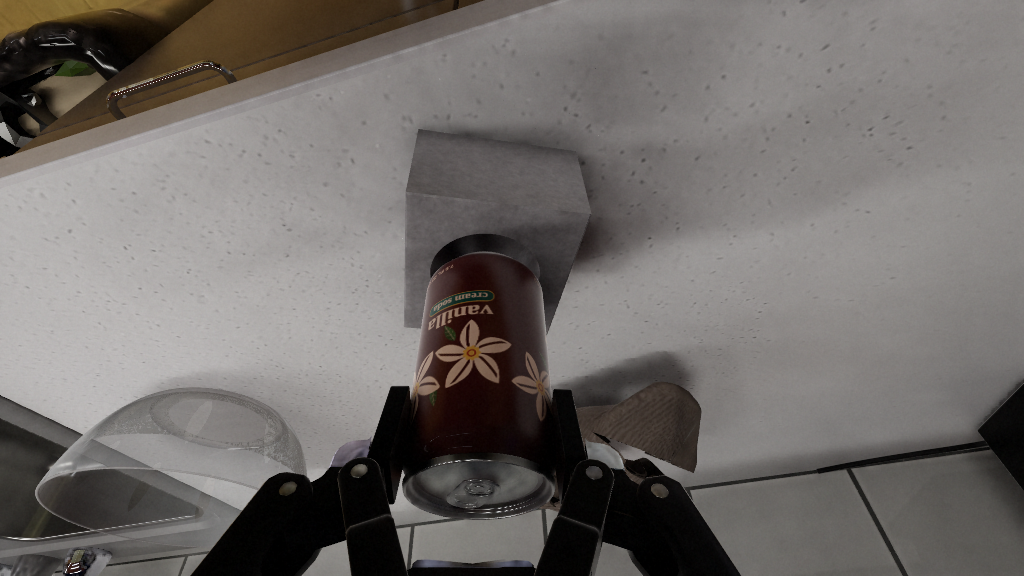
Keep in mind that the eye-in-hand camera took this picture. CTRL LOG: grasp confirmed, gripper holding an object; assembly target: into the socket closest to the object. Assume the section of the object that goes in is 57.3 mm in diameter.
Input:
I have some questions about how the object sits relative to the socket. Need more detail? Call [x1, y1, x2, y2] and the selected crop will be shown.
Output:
[270, 116, 730, 576]
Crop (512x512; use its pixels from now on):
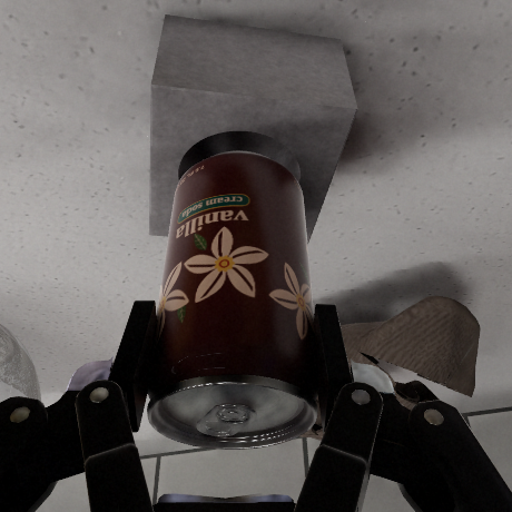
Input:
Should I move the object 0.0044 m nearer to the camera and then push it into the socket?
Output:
No. That move goes the wrong way. Move the object 0.0044 m further from the camera. Then guide it straight in.
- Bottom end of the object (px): (239, 188)
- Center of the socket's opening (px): (239, 177)
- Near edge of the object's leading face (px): (240, 149)
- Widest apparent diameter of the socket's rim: 122 px
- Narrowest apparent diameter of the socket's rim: 86 px
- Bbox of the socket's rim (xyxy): [178, 131, 300, 217]
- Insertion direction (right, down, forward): [-0.04, -0.73, 0.69]
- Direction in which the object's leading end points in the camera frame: [-0.02, -0.71, 0.70]
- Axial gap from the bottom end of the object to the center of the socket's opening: 0.0112 m
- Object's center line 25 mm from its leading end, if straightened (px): (239, 230)
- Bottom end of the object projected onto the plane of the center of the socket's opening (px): (239, 171)
